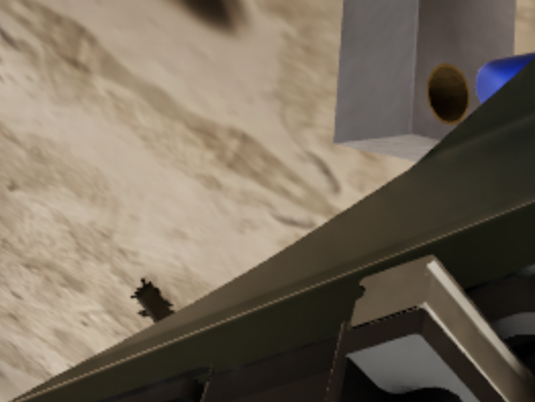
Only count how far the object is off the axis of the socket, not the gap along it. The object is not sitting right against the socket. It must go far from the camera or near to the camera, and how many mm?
Far from the camera, by 2.8 mm.
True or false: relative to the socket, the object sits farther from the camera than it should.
False
